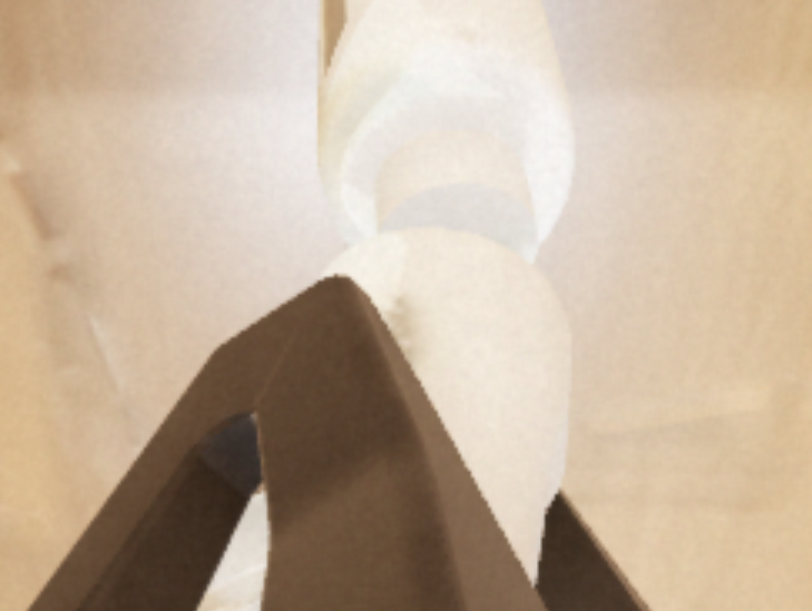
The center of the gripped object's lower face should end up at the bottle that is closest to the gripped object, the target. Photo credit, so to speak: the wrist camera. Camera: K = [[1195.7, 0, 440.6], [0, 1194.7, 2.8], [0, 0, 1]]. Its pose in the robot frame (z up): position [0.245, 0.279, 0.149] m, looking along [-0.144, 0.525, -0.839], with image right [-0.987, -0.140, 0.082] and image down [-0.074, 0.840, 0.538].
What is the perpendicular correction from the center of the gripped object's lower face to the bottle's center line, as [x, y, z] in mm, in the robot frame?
[-2.3, -2.1, 0.0]

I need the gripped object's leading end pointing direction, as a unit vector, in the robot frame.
[-0.18, 0.04, -0.98]

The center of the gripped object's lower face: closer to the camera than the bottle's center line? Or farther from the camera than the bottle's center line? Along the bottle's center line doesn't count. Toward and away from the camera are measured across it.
farther

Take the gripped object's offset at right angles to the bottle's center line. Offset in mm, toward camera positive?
-2 mm
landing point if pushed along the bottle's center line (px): (431, 260)

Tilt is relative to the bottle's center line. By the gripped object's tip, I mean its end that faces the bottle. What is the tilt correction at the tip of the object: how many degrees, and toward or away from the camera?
5° toward the camera

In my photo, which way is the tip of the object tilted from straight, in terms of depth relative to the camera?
Away from the camera

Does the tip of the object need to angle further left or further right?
Further left

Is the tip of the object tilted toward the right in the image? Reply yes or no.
yes
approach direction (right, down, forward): [-0.08, -0.54, 0.84]
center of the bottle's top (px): (458, 245)
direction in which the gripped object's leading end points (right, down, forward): [0.10, -0.48, 0.87]
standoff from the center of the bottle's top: 9 mm

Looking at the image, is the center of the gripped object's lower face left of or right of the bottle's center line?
left

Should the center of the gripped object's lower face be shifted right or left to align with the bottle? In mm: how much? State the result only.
3 mm right
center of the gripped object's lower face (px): (438, 329)
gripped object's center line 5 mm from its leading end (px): (432, 370)
